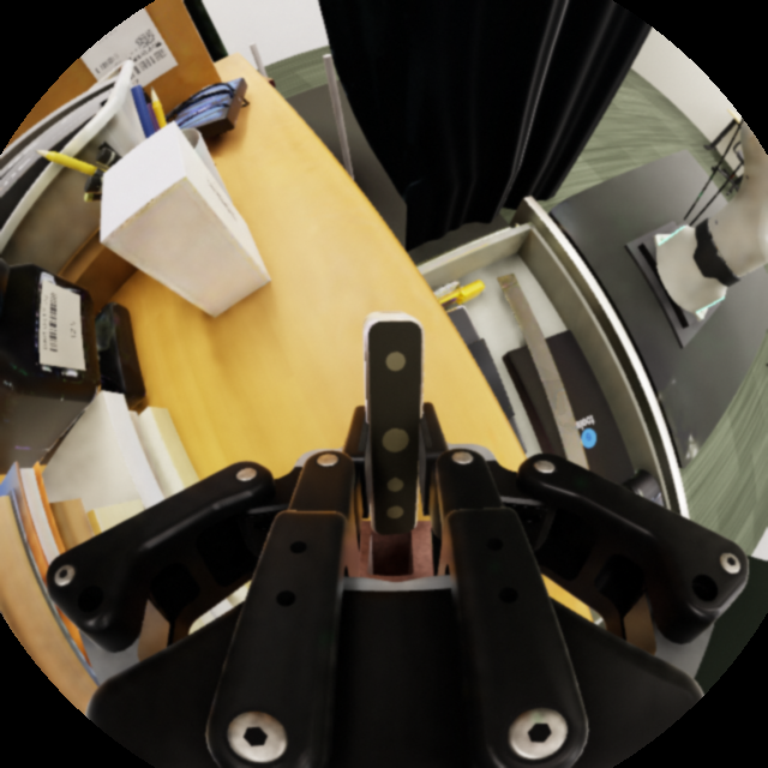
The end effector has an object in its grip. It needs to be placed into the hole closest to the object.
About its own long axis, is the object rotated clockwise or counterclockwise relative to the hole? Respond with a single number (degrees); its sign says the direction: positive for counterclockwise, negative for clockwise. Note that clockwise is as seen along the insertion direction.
+7
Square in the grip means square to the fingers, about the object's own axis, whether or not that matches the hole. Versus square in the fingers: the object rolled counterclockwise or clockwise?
counterclockwise
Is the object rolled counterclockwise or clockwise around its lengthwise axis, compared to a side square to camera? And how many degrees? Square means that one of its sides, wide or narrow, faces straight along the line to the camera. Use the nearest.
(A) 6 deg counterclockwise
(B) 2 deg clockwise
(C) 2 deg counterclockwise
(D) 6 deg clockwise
A
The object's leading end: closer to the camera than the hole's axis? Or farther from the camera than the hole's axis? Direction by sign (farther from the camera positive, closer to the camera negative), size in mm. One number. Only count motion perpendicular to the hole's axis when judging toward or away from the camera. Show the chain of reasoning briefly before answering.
Leading end at (391, 515), hole at (390, 552)
Gap along the axis ≈ 14.4 mm
Pushed straight in, it lands at (390, 538)
Its miss has a component of 13.9 px farther from the camera
Scale that way ≈ 1.64 px/mm
Offset = 13.9 / 1.64 = 8.5 mm
So: +8.5
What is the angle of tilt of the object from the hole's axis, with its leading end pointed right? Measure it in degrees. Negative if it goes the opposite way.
+1
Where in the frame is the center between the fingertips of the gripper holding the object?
(394, 427)
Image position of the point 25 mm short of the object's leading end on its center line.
(391, 466)
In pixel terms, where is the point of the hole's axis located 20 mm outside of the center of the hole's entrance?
(391, 519)
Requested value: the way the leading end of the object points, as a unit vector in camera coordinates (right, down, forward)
[0.01, 0.95, 0.31]
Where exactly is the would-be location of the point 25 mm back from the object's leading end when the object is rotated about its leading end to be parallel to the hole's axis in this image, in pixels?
(391, 466)
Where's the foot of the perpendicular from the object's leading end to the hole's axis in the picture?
(391, 529)
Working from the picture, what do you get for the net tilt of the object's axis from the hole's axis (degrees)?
1
